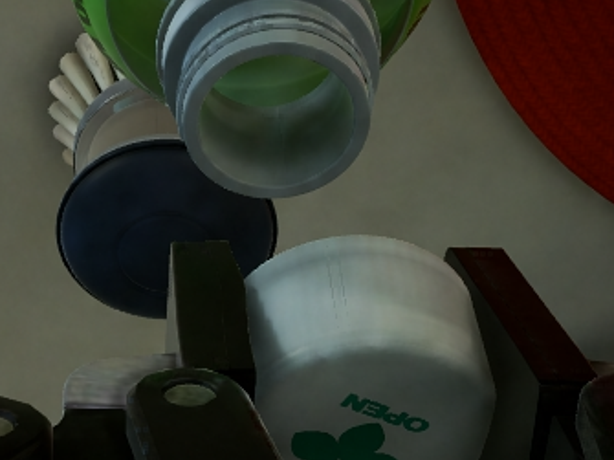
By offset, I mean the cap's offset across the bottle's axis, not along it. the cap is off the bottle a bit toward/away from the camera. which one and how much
away, 6.3 mm
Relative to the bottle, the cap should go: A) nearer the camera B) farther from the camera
A
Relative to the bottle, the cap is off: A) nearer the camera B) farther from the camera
B
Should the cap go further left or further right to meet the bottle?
left
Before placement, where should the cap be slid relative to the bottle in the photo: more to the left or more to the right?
It should be slid more to the left.
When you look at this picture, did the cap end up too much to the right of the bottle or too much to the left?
right
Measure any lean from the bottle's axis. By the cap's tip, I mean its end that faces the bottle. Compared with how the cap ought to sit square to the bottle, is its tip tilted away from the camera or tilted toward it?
Toward it
